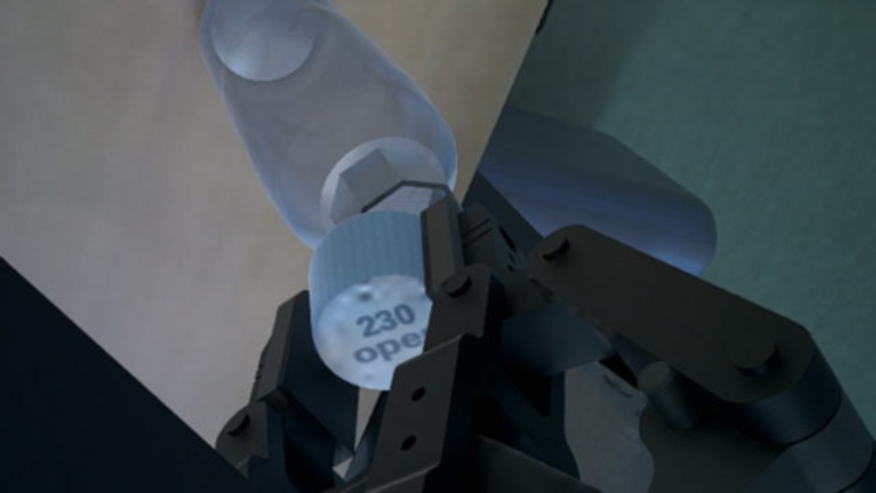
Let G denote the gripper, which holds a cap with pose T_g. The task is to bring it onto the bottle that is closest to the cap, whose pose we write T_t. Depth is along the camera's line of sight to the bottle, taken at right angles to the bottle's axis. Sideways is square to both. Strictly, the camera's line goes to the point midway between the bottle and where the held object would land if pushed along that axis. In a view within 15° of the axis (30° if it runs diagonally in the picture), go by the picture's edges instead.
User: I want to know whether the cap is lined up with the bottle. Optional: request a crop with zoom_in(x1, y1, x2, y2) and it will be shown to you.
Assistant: zoom_in(200, 90, 510, 400)
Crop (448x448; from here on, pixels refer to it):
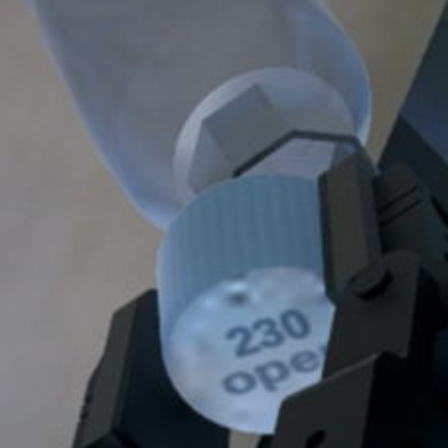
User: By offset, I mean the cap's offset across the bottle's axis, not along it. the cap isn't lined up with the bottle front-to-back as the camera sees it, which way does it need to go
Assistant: forward, toward the camera
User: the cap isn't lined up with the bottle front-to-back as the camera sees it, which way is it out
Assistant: back, away from the camera
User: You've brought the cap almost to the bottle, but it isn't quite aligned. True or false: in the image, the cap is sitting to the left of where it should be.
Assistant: True
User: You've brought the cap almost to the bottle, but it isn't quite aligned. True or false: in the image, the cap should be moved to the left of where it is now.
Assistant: False
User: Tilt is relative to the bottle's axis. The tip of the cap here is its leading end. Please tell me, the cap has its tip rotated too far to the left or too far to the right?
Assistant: Too far to the right.
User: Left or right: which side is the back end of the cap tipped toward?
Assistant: Left
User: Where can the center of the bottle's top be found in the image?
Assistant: (303, 208)
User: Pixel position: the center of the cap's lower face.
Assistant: (266, 260)
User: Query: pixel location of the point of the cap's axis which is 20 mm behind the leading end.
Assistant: (276, 344)
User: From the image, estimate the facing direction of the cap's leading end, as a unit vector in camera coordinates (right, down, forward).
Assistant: [-0.12, -0.58, 0.81]
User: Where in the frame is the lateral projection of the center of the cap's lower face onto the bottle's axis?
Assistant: (313, 222)
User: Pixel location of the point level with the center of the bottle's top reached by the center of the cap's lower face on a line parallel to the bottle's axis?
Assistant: (257, 246)
